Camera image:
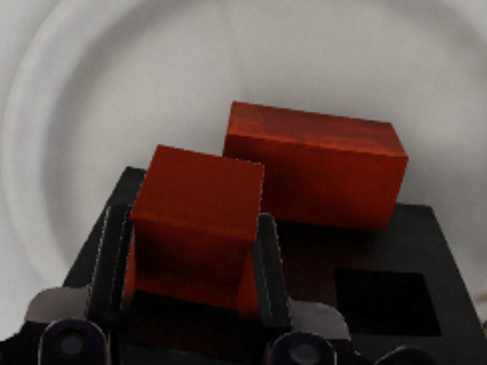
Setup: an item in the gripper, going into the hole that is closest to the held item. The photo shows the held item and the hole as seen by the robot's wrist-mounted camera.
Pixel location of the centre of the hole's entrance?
(182, 277)

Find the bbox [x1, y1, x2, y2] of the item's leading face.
[126, 216, 248, 311]

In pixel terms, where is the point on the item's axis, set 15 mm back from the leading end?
(196, 225)

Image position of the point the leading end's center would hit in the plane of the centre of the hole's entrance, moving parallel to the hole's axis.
(188, 281)

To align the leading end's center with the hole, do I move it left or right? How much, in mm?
1.8 mm left

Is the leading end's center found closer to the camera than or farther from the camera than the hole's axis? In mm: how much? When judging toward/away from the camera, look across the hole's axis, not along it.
1.5 mm closer

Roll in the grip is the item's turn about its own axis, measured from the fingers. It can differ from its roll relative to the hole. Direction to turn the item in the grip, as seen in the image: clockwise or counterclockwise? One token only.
counterclockwise

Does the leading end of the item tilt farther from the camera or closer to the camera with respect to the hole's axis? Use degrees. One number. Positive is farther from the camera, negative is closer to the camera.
11

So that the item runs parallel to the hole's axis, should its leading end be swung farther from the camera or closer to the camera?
Closer

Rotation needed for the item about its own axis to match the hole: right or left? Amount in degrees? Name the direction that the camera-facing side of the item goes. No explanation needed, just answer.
1° right
